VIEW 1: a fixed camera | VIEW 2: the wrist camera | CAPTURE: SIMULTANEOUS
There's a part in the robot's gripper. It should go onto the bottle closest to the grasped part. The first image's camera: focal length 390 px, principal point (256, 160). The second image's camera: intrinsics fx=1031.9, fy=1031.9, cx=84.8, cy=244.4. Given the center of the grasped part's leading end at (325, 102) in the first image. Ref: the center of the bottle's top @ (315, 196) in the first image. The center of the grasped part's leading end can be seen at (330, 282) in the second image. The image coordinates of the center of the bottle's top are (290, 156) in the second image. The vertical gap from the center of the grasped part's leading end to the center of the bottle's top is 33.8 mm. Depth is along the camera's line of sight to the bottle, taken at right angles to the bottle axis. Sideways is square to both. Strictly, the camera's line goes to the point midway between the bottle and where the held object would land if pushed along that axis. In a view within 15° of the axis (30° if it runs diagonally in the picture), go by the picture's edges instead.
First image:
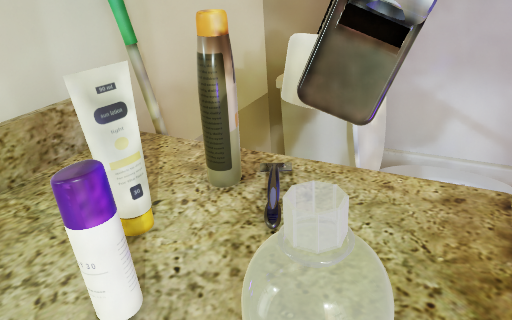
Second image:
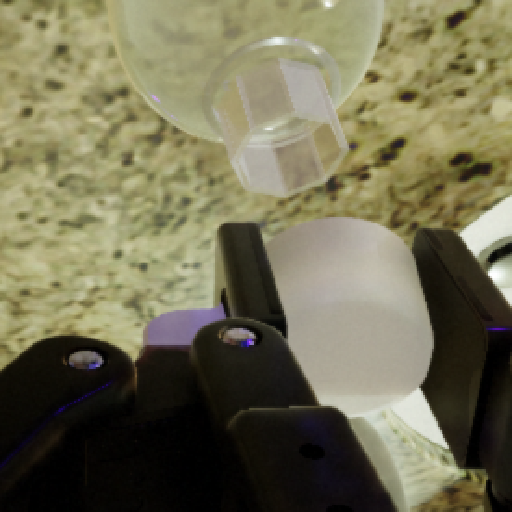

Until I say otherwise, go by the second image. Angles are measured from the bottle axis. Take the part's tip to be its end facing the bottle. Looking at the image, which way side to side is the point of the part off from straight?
Right

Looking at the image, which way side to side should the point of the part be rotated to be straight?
Left

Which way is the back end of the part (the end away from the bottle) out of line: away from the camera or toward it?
Toward it

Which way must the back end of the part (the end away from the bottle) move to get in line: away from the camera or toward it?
Away from the camera

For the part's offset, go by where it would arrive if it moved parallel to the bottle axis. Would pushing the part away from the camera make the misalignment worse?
No

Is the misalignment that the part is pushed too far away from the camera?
No
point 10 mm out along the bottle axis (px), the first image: (315, 171)
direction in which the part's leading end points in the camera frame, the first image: [-0.10, 0.94, 0.33]
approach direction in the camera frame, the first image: [0.07, 0.89, 0.45]
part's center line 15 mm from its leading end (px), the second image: (341, 346)
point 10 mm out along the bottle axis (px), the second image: (301, 193)
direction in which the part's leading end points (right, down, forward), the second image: [0.06, -0.64, 0.77]
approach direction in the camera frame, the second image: [-0.08, -0.74, 0.67]
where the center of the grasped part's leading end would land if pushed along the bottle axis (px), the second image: (287, 144)
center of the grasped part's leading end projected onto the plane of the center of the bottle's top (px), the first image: (324, 195)

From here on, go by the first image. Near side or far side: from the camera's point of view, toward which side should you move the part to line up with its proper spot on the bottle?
Near side

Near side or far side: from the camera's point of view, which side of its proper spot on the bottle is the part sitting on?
Far side
